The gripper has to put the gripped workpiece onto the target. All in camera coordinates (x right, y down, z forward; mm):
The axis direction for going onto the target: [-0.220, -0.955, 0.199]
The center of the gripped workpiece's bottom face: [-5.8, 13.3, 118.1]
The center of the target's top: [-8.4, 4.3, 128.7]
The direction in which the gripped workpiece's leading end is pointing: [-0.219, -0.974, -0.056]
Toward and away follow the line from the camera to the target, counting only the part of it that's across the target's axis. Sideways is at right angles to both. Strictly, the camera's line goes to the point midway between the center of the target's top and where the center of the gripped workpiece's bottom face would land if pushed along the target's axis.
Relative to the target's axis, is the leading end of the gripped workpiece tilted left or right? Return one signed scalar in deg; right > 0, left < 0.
-1
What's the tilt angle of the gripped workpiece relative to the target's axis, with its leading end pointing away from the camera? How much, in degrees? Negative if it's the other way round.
-15
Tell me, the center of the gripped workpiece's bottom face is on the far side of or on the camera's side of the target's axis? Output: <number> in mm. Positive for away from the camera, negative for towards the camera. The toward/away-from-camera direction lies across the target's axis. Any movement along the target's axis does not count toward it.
-9
